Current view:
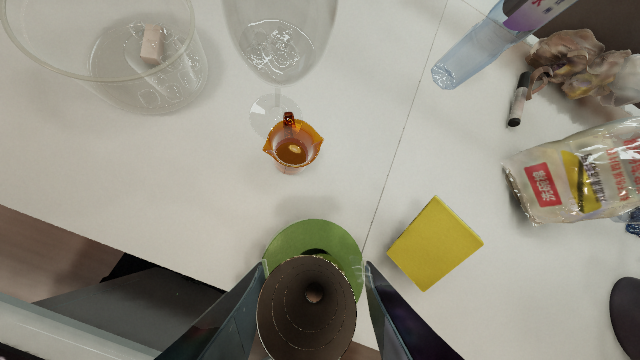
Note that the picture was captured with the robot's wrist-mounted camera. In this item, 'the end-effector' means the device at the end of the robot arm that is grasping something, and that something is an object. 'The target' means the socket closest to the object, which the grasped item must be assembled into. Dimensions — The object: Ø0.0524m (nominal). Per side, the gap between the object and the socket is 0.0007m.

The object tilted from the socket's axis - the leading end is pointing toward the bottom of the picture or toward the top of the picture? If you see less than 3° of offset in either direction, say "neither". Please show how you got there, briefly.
Leading end at [320, 281]
50 mm back along its center line: [317, 287]
If it were straight, that would be at [335, 300]
The difference has a component of 13.4 px toward the top of the picture
At about 1.41 px/mm, that's 13.4 / 1.41 = 9.5 mm
Its rear end leans asin(9.5 / 50) = 11° that way, so its leading end points toward the bottom of the picture
So: down

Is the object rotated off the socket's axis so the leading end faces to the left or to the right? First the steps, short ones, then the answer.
Leading end at [320, 281]
50 mm back along its center line: [317, 287]
If it were straight, that would be at [335, 300]
The difference has a component of 17.3 px to the left
At about 1.25 px/mm, that's 17.3 / 1.25 = 13.8 mm
Its rear end leans asin(13.8 / 50) = 16° that way, so its leading end points to the right
So: right

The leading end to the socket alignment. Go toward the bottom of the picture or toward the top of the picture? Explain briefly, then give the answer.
Leading end at [320, 281], socket at [314, 273]
Gap along the axis ≈ 18.6 mm
Pushed straight in, it lands at [316, 276]
Its miss has a component of 2.3 px toward the bottom of the picture
Scale that way ≈ 0.98 px/mm
Offset = 2.3 / 0.98 = 2.3 mm
So: up

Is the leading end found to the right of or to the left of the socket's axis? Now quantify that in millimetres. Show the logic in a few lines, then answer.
Leading end at [320, 281], socket at [314, 273]
Gap along the axis ≈ 18.6 mm
Pushed straight in, it lands at [316, 276]
Its miss has a component of 2.2 px to the right
Scale that way ≈ 0.89 px/mm
Offset = 2.2 / 0.89 = 2.5 mm
So: right, 2.5 mm
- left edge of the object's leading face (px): [295, 282]
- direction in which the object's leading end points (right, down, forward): [0.06, 0.37, 0.93]
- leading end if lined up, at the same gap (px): [318, 278]
